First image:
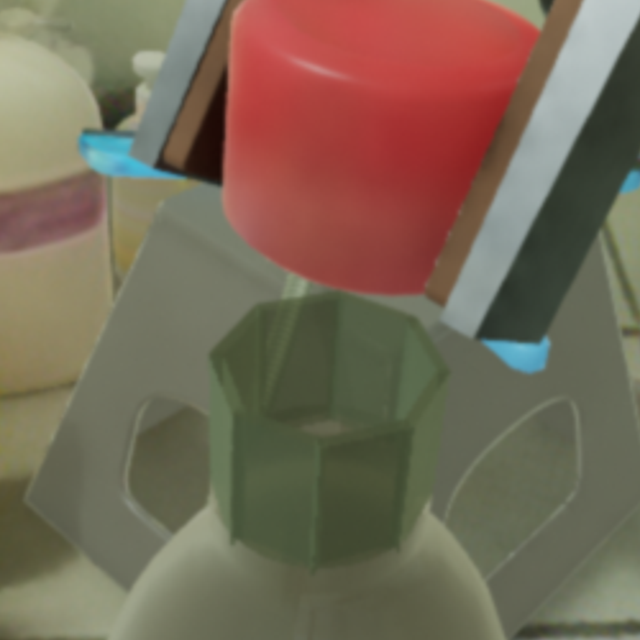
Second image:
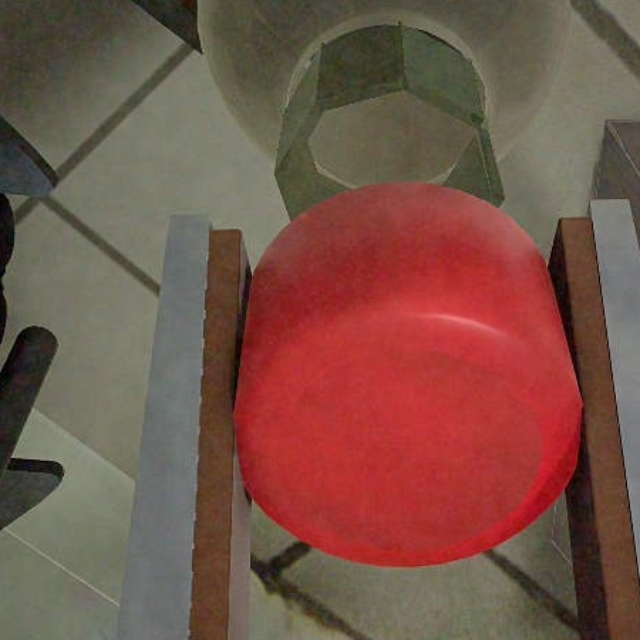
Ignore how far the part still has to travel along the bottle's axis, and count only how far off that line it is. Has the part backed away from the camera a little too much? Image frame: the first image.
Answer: Yes
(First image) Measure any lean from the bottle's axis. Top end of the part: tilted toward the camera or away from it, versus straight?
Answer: Away
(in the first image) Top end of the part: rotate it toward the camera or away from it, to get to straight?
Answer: Toward
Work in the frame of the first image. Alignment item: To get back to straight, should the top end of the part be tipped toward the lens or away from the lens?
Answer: The top end should be tipped 4° toward the lens.
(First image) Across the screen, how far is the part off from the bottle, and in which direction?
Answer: 3.2 mm to the right
